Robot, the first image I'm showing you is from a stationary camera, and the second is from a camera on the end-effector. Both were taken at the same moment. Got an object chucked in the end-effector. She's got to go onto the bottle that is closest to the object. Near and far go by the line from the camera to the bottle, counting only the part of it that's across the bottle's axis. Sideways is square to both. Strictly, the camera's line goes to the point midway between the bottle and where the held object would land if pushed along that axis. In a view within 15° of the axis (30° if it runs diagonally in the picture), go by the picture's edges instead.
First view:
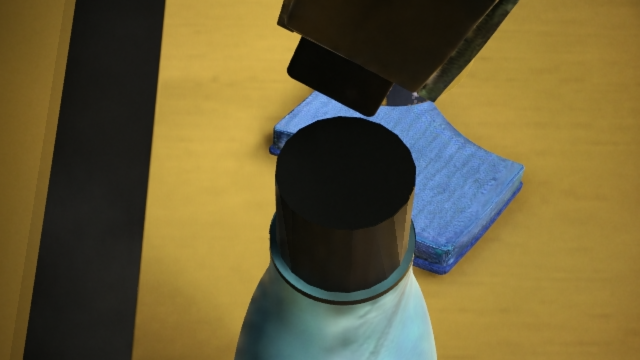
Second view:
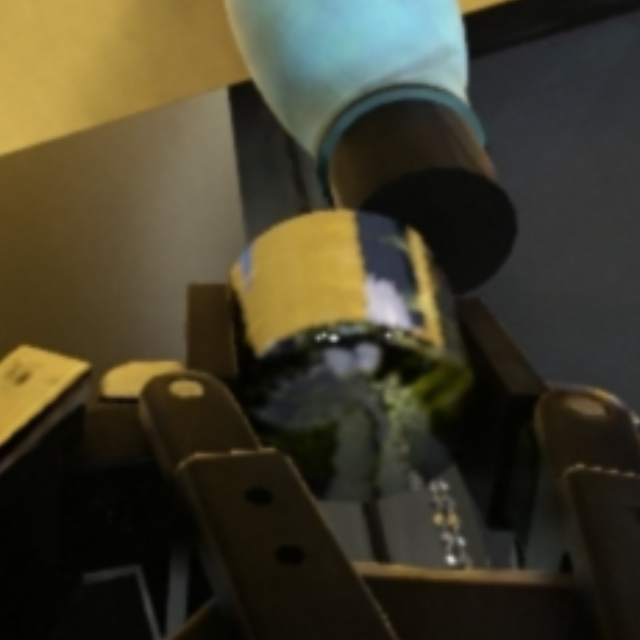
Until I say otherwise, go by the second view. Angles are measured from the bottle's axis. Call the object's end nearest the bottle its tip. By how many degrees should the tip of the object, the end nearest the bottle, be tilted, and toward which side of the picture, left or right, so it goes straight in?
4.1° to the left

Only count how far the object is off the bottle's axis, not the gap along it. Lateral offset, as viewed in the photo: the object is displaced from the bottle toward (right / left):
Left

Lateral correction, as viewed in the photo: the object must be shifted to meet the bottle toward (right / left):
Right

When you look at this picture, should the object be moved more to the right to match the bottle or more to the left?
right

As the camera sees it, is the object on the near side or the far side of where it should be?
the near side

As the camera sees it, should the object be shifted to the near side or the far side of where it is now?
the far side

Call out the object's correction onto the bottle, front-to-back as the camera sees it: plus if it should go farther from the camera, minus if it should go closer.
+10.7 mm
